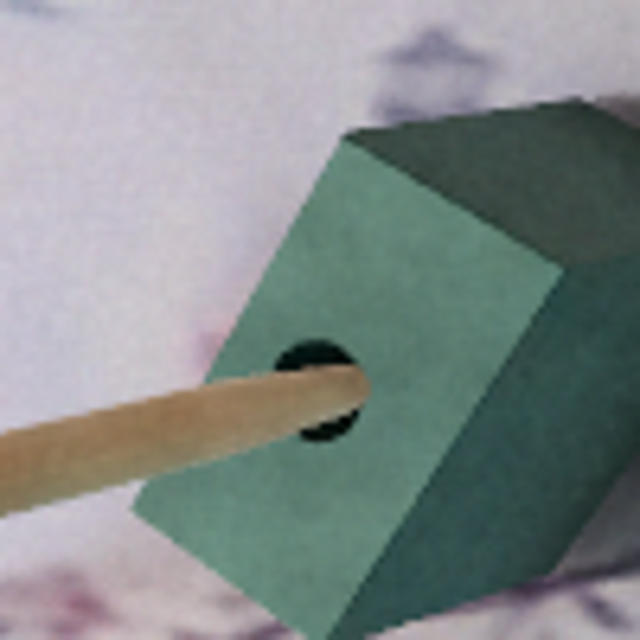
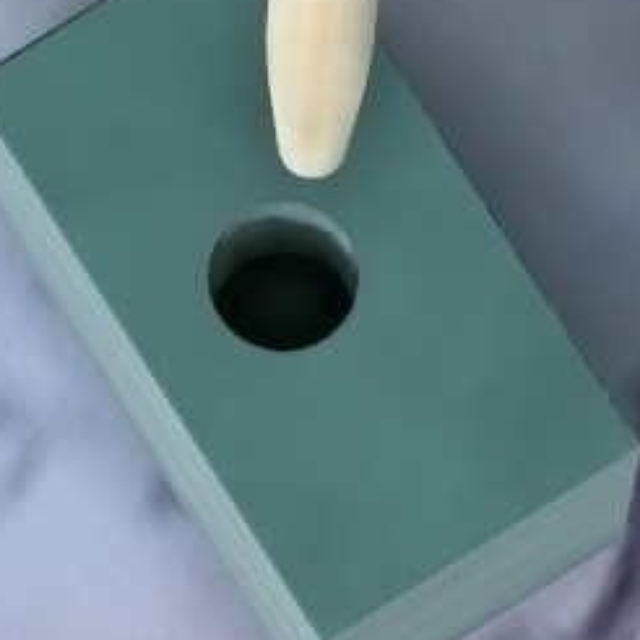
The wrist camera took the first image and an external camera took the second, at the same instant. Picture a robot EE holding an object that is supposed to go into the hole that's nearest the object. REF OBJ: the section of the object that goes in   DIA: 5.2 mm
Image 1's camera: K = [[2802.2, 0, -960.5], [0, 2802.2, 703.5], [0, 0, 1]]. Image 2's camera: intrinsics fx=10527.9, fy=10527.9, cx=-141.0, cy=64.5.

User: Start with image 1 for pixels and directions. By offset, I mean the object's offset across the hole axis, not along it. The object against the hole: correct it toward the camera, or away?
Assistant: away
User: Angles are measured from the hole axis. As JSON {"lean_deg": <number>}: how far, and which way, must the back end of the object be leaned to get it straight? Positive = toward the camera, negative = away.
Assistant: {"lean_deg": -4}
